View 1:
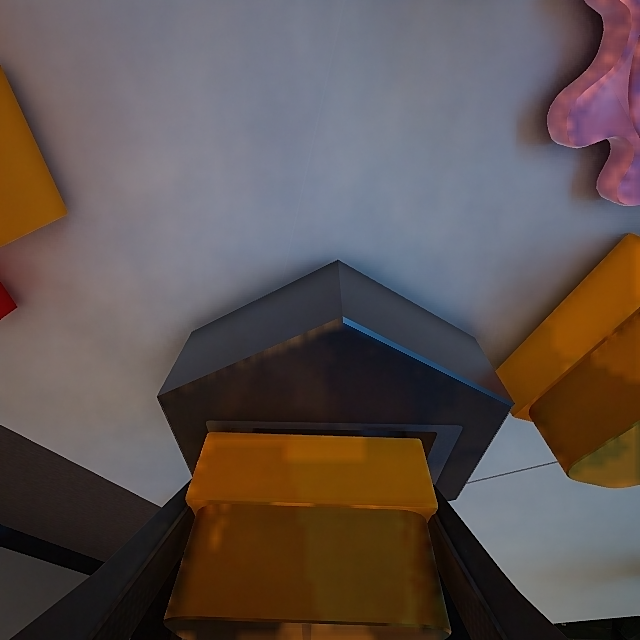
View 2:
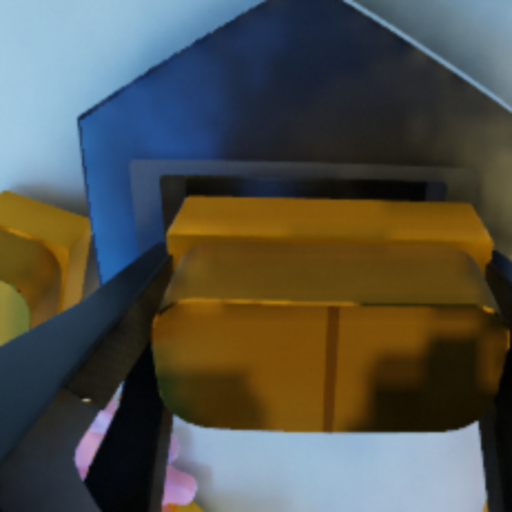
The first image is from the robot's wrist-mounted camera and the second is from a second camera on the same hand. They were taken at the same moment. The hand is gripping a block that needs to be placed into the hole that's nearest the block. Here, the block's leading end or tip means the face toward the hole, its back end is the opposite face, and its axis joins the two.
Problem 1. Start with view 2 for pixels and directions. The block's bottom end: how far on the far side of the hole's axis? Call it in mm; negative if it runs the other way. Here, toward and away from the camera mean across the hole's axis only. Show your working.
View 2: leading end at (327, 262), hole at (301, 243)
View 1: leading end at (313, 462), hole at (331, 458)
Let g be the gap along the axis, d the offset away from view 2's camera, and s the offset to the right in view 2
s ≈ 6.0 mm
In view 2 it looks 3.7 mm out along the axis: 0.46 g + 0.89 d - 0.04 s = 3.7
In view 1 it looks 1.2 mm out along the axis: 0.87 g - 0.49 d - 0.03 s = 1.2
Solving: g = 3.2 mm, d = 2.8 mm
Answer: 2.8
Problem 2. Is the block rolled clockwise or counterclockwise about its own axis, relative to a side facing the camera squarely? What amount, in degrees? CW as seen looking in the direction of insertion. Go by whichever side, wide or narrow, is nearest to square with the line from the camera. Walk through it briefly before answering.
Across its leading end, its midline runs from (189, 258) to (463, 264)
Square to the camera, that would run from (190, 265) to (464, 257)
So it's rolled about 3° clockwise
Answer: 3 deg clockwise
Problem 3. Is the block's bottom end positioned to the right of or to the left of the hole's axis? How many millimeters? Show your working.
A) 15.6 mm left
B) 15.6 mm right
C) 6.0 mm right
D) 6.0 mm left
Leading end at (327, 262), hole at (301, 243)
Gap along the axis ≈ 3.2 mm
Pushed straight in, it lands at (327, 255)
Its miss has a component of 26.6 px right
Scale that way ≈ 4.4 px/mm
Offset = 26.6 / 4.4 = 6.0 mm
Answer: C
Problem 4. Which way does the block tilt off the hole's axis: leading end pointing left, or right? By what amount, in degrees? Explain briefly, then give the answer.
Leading end at (327, 262)
30 mm back along its center line: (329, 341)
If it were straight, that would be at (327, 342)
The difference has a component of 2.2 px right
At about 5.57 px/mm, that's 2.2 / 5.57 = 0.4 mm
Its back end leans asin(0.4 / 30) = 1° that way, so its leading end points left
Answer: 1 deg left
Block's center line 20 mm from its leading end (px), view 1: (310, 534)
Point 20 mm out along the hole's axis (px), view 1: (333, 525)
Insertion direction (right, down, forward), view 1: [0.01, -0.60, 0.80]
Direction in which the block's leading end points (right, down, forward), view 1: [0.02, -0.60, 0.80]
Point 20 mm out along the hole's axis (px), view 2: (297, 289)
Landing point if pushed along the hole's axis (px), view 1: (314, 452)
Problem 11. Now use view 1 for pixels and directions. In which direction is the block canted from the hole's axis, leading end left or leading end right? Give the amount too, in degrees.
1 deg right
